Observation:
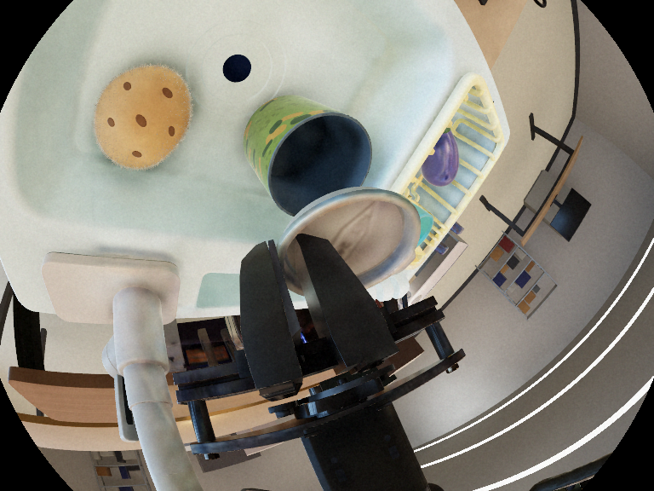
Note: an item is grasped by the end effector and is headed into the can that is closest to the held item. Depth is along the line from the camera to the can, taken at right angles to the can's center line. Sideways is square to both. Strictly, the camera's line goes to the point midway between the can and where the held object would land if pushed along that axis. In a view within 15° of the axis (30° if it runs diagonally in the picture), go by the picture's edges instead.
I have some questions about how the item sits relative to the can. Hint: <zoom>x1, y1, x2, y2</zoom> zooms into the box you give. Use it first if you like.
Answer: <zoom>130, 50, 460, 380</zoom>
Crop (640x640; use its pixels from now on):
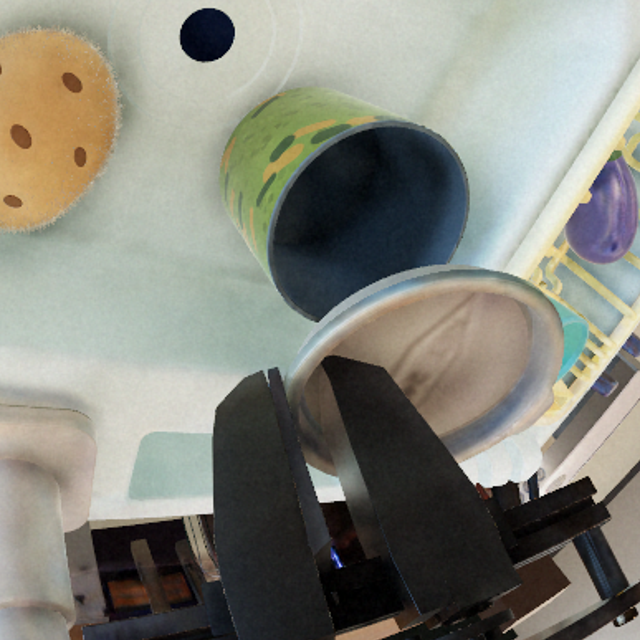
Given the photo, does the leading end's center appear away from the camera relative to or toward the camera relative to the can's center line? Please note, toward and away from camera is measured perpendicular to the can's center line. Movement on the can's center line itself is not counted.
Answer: away
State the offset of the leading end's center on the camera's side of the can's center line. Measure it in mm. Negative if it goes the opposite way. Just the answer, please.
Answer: -4
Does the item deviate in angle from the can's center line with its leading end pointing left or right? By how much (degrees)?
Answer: right, 12°
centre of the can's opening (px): (378, 232)
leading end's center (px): (420, 371)
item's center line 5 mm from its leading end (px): (428, 387)
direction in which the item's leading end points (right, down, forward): [-0.27, -0.72, 0.63]
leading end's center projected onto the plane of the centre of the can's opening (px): (344, 282)
